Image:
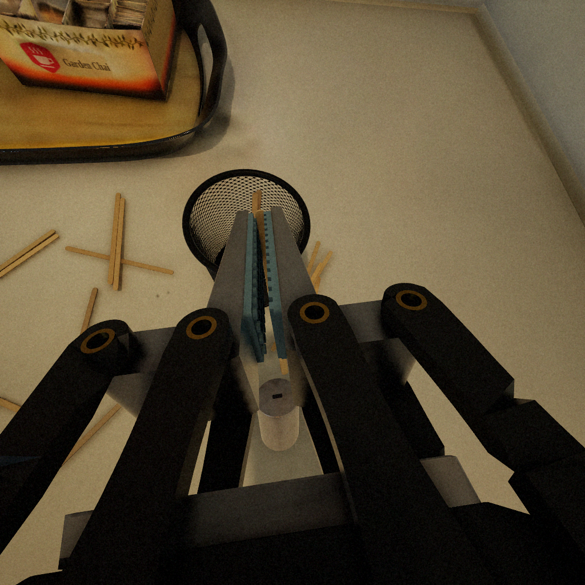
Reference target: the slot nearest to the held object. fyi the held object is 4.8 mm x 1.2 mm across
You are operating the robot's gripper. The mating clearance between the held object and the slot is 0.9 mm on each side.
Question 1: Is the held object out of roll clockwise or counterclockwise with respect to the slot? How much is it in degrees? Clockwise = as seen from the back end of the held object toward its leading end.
Unclear from this view: probably between 20 degrees clockwise and 17 degrees counterclockwise. I'd look again from closer, or from another side.
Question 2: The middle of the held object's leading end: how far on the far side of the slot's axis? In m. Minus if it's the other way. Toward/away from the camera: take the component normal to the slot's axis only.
0.008
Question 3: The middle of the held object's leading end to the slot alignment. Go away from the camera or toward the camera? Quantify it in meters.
toward, 0.008 m
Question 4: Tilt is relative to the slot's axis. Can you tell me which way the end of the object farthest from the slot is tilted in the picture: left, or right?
Left
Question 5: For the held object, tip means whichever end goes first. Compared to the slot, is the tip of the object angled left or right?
Right.
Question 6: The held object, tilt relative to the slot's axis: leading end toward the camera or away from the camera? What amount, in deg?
away, 1 degree
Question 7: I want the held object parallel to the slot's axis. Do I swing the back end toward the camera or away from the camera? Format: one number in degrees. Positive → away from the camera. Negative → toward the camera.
1
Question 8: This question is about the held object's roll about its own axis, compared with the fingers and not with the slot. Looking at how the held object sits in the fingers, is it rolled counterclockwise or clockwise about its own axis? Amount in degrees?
Unclear from this view: probably between 2 degrees counterclockwise and 39 degrees counterclockwise. I'd look again from closer, or from another side.
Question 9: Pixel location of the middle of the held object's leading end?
[285, 373]
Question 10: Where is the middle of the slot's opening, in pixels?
[277, 396]
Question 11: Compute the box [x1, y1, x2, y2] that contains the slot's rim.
[272, 393, 282, 399]
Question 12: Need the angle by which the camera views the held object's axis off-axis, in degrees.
38 degrees
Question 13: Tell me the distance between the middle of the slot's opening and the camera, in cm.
18.2 cm
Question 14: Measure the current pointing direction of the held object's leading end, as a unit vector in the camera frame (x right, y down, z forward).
[0.08, 0.82, 0.56]
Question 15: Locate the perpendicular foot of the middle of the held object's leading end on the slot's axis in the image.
[276, 384]
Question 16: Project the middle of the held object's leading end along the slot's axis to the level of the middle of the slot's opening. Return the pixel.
[285, 385]
